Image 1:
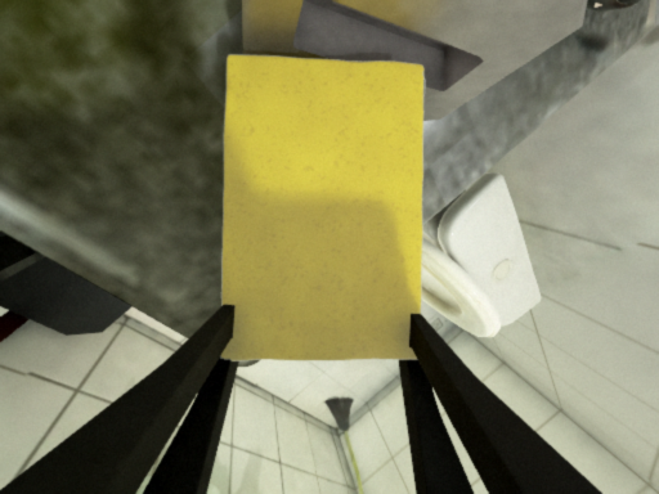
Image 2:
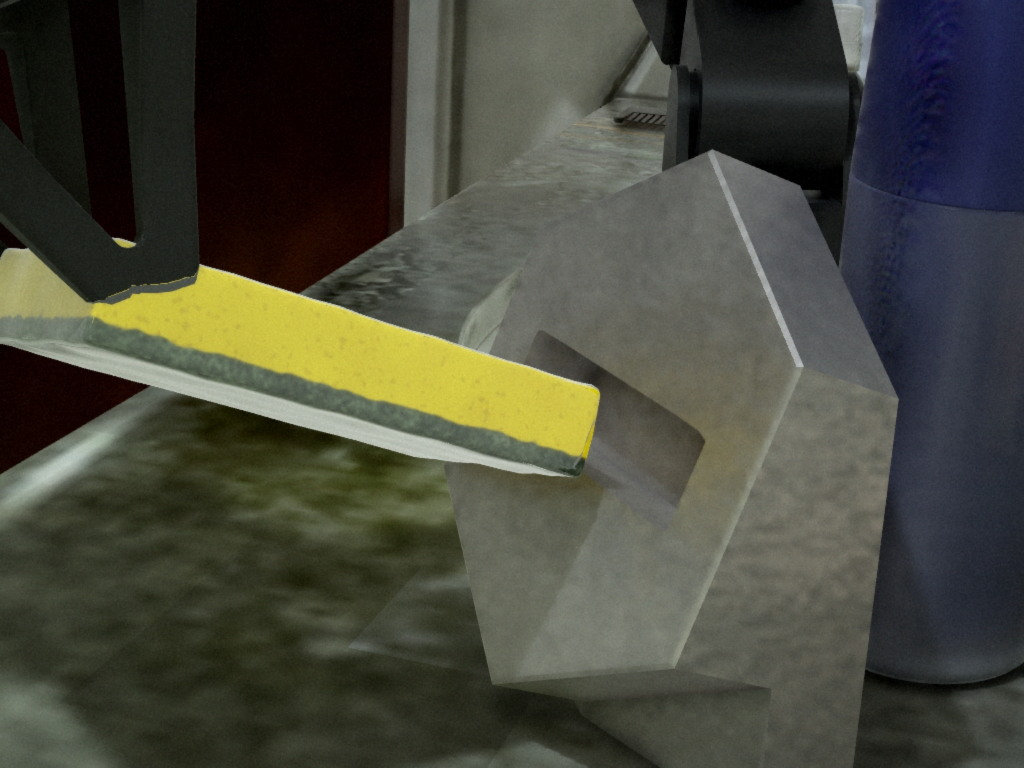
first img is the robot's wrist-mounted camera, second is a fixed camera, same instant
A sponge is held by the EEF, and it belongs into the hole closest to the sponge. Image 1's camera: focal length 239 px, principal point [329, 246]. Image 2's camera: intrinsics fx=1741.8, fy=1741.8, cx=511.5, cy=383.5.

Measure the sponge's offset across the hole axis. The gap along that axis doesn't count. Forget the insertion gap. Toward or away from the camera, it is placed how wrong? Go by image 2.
Too far away from the camera
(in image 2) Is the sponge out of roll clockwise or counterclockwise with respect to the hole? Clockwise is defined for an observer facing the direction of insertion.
counterclockwise
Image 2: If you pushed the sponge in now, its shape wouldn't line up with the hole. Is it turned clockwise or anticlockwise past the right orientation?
It's turned anticlockwise past it.
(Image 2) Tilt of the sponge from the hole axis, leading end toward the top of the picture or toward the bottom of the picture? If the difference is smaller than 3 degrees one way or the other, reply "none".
none
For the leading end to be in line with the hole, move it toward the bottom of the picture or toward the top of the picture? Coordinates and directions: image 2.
up
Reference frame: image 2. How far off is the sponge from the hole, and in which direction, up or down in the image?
6.0 mm down
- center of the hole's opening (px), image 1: [391, 53]
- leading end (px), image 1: [326, 75]
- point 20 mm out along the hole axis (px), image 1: [390, 106]
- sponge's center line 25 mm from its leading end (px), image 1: [325, 139]
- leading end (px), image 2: [506, 426]
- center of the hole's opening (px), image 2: [597, 423]
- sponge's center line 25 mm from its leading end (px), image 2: [408, 398]
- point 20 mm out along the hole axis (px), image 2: [518, 400]
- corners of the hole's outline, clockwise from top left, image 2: [538, 327], [708, 435], [666, 535], [504, 412]
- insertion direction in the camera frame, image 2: [0.82, 0.24, 0.52]
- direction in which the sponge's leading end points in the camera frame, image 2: [0.82, 0.25, 0.52]
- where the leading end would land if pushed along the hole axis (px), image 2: [530, 433]
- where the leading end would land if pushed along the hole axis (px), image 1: [326, 58]
